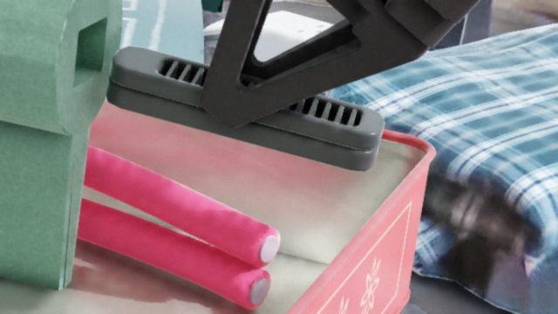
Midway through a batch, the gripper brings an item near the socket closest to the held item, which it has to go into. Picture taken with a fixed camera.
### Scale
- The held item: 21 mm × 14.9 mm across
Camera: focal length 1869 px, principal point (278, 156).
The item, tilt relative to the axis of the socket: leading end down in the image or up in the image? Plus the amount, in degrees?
Up, 3 degrees

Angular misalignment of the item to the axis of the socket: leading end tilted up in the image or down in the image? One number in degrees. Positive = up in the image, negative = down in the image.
3

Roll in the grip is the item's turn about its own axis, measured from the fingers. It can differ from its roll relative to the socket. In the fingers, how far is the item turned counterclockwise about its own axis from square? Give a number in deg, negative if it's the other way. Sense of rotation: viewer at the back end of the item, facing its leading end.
4

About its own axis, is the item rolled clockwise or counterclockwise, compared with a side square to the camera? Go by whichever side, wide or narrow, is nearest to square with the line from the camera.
Counterclockwise

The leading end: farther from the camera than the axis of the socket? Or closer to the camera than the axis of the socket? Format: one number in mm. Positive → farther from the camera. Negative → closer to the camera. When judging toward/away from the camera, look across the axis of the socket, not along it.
6

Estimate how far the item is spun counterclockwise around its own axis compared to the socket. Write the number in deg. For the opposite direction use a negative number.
8

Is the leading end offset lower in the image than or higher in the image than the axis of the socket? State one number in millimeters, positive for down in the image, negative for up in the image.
5

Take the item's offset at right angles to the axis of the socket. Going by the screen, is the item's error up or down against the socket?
The error is down on the screen.

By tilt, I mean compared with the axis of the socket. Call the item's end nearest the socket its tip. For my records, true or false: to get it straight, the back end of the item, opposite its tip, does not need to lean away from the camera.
True

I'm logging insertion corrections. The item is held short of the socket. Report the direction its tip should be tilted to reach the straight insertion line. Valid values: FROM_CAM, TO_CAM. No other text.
FROM_CAM

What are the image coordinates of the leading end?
(111, 72)

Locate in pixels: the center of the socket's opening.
(90, 51)

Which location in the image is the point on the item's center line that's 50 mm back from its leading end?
(253, 110)

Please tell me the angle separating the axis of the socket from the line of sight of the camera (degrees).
70 degrees

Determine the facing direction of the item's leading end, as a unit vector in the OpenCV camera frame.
[-0.96, -0.26, 0.08]

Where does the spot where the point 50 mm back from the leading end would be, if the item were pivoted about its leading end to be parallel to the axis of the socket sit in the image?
(251, 101)

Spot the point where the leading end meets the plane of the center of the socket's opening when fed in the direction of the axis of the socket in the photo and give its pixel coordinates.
(93, 68)
